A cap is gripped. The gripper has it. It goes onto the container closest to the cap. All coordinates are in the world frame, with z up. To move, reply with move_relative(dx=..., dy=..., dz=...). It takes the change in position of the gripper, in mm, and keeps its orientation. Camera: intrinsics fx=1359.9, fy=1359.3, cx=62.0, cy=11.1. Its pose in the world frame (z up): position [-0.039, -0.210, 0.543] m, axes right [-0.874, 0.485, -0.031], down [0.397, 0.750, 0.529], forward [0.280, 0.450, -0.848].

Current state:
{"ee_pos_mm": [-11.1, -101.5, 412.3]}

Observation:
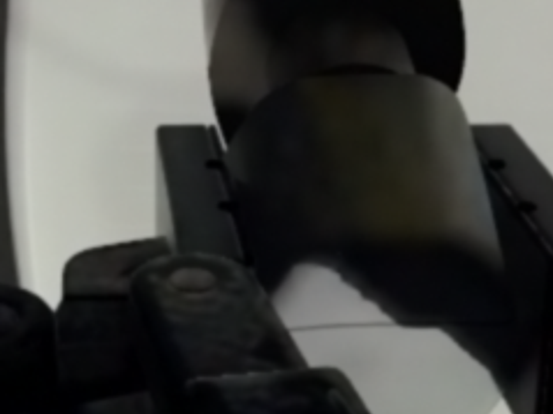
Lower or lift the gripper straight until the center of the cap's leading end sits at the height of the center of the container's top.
move_relative(dx=0.0, dy=0.0, dz=-6.4)
